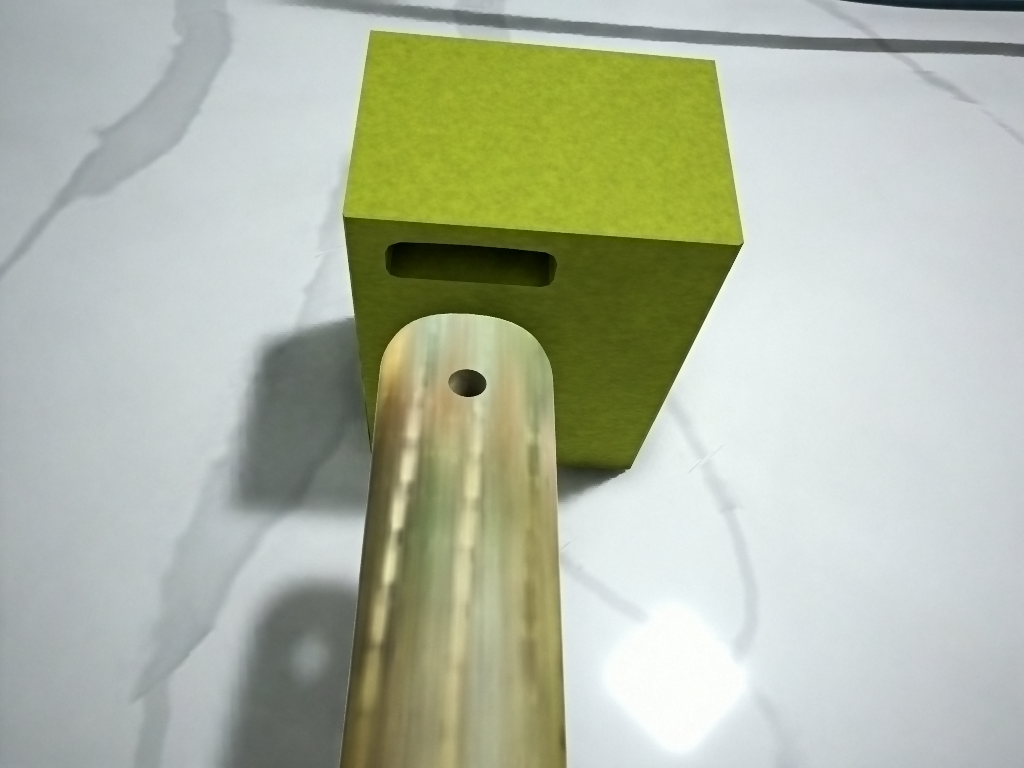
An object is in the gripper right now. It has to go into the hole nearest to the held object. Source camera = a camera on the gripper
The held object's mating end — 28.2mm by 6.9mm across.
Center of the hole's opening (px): (471, 264)
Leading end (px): (468, 323)
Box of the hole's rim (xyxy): [385, 242, 556, 286]
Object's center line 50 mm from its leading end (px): (458, 571)
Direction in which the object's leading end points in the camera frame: [-0.01, -0.72, 0.70]
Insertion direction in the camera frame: [0.01, -0.86, 0.51]
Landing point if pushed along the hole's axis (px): (472, 249)
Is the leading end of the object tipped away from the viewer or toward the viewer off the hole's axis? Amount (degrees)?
Away, 14°
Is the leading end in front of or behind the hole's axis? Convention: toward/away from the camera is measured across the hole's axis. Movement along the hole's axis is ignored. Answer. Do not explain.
In front
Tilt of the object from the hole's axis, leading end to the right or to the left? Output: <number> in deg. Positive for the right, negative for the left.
0
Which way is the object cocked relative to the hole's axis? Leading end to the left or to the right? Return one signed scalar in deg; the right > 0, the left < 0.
0
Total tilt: 14°
